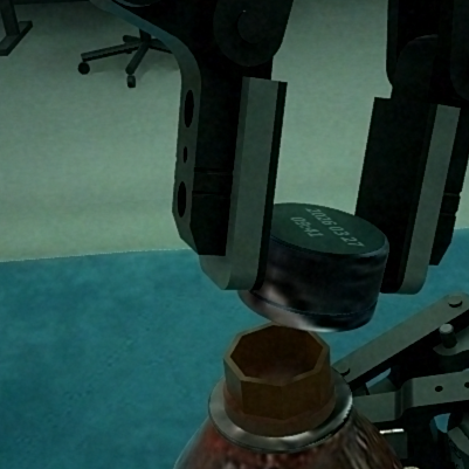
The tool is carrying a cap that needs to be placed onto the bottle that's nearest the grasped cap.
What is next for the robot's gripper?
Tilt the cap's top 12 degrees to the left and 7 degrees toward the viewer, pivoting on its bottom. Move the cap 6.8 mm to the left and 2.0 mm away from the viewer. Then guide it straight on.
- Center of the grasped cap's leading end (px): (305, 298)
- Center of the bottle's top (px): (276, 351)
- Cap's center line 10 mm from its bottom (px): (314, 253)
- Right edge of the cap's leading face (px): (373, 307)
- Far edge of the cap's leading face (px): (301, 269)
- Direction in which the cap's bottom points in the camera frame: [-0.18, 0.88, 0.45]
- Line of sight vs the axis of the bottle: 53 degrees
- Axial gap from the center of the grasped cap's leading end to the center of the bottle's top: 14.9 mm
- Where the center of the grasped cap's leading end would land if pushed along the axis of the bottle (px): (307, 355)
